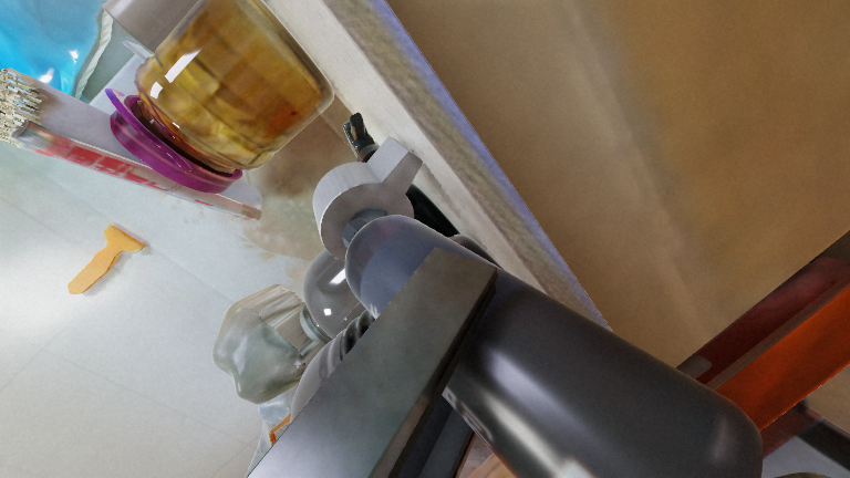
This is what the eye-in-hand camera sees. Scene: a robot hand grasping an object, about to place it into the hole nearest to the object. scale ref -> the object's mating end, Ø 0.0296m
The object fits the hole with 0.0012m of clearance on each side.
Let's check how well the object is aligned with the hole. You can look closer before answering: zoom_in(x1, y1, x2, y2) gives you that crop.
zoom_in(260, 160, 430, 330)
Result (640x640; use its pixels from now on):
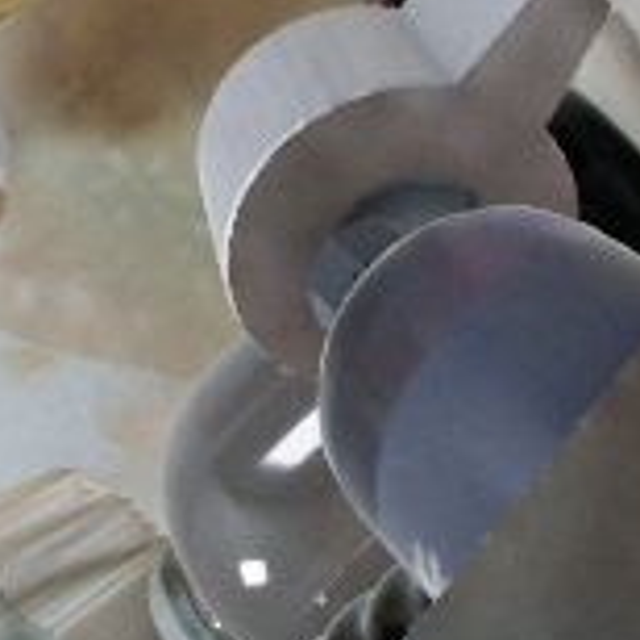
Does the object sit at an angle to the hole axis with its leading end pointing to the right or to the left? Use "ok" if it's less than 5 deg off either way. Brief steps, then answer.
Leading end at (366, 275)
30 mm back along its center line: (470, 360)
If it were straight, that would be at (417, 389)
The difference has a component of 60.5 px to the right
At about 7.3 px/mm, that's 60.5 / 7.3 = 8.3 mm
Its rear end leans asin(8.3 / 30) = 16° that way, so its leading end points to the left
=> Left
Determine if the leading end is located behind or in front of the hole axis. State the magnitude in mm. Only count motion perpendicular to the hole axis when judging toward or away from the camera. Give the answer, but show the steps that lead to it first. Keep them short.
Leading end at (366, 275), hole at (414, 253)
Gap along the axis ≈ 19.3 mm
Pushed straight in, it lands at (340, 217)
Its miss has a component of 63.3 px toward the viewer
Scale that way ≈ 4.77 px/mm
Offset = 63.3 / 4.77 = 13.3 mm
=> In front, 13.3 mm
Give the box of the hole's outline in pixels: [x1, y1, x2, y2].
[326, 174, 497, 325]
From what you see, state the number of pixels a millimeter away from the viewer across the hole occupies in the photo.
4.5
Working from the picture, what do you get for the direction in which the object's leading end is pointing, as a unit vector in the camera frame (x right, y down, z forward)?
[-0.65, -0.41, 0.64]
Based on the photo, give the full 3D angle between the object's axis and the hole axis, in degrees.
16 deg
